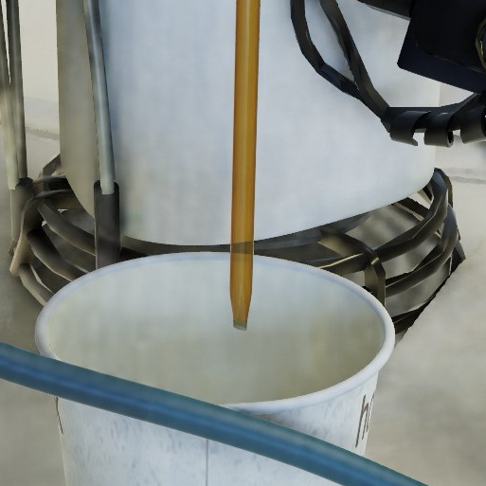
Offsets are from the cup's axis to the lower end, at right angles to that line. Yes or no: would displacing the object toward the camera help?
No

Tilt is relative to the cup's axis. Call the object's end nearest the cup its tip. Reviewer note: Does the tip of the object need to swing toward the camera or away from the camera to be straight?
The tip needs to swing 2° toward the camera.

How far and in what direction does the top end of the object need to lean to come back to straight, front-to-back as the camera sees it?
2° away from the camera

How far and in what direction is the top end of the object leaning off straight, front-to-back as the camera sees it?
2° toward the camera

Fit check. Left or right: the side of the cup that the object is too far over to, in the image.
Right

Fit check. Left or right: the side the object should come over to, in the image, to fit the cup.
Left

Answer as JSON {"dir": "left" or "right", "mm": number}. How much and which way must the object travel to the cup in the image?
{"dir": "left", "mm": 6.1}
